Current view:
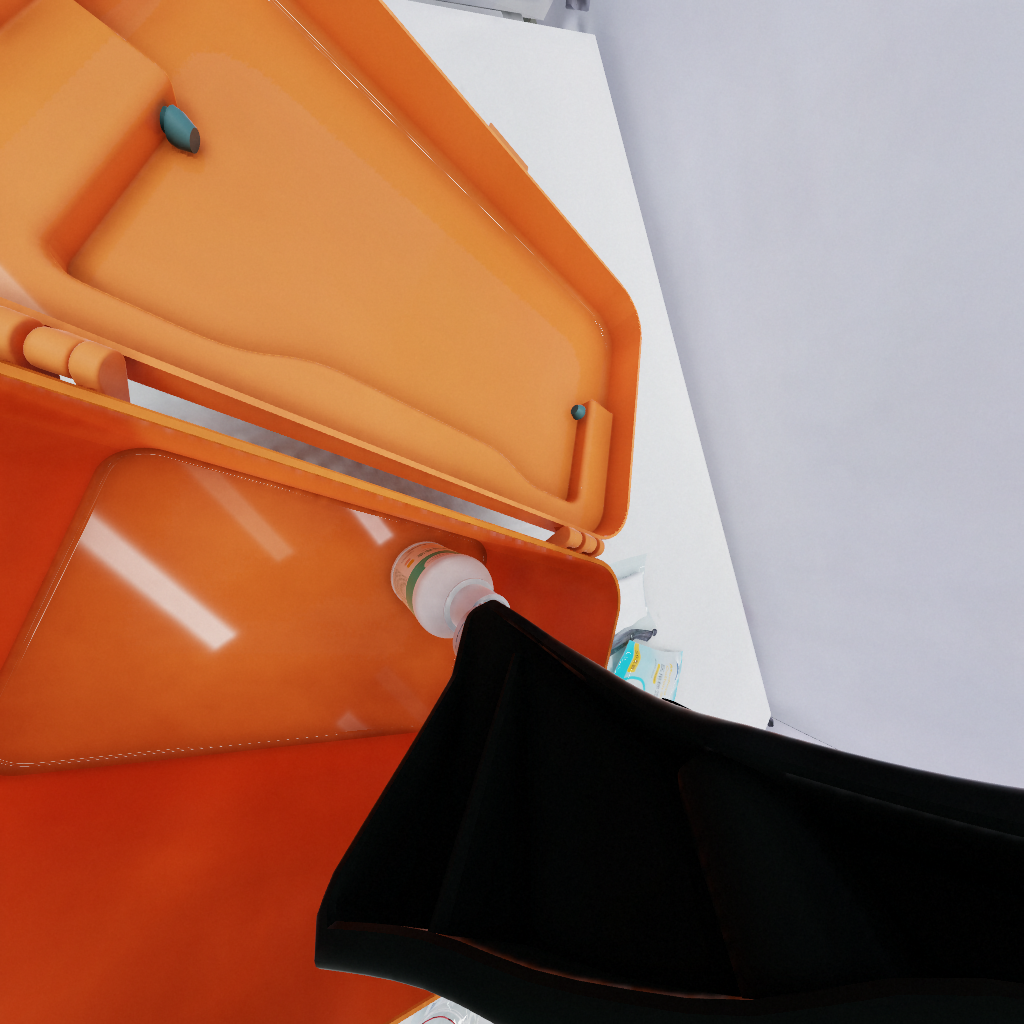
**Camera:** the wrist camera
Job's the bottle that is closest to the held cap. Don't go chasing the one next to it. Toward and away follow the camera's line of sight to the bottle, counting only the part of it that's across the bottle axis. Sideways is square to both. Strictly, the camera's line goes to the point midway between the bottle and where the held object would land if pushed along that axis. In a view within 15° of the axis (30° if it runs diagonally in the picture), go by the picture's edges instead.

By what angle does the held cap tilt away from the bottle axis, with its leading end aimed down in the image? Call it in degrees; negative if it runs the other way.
-5

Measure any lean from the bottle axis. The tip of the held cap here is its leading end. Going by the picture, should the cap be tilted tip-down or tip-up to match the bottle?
tip-down

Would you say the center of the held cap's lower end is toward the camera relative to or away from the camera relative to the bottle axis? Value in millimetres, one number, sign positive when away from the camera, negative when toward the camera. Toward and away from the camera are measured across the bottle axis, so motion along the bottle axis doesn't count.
-2.1

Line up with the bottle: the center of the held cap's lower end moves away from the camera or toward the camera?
Away
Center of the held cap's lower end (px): [484, 633]
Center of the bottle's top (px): [489, 619]
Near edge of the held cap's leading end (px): [461, 617]
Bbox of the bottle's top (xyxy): [466, 594, 511, 645]
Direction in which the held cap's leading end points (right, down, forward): [-0.51, -0.12, 0.85]
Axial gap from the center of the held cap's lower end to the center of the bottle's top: 5.3 mm
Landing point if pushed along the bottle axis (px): [478, 629]
